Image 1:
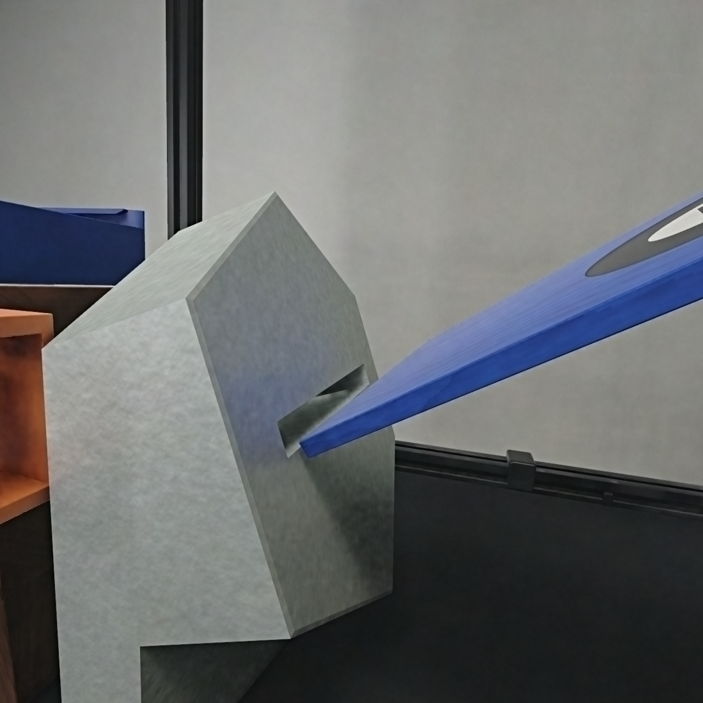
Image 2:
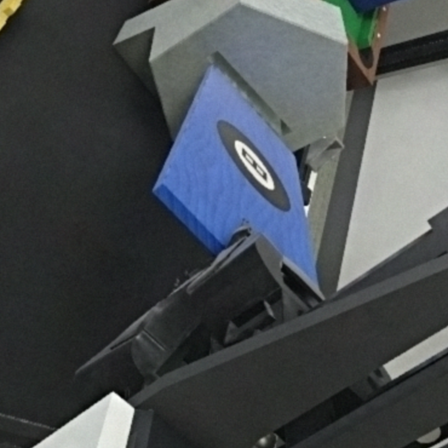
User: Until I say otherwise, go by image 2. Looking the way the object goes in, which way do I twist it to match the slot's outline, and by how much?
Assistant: Clockwise, 5°
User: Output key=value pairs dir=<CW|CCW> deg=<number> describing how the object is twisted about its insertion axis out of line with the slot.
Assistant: dir=CCW deg=5
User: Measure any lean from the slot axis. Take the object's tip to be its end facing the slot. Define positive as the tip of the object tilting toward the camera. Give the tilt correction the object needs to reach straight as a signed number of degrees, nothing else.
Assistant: 27
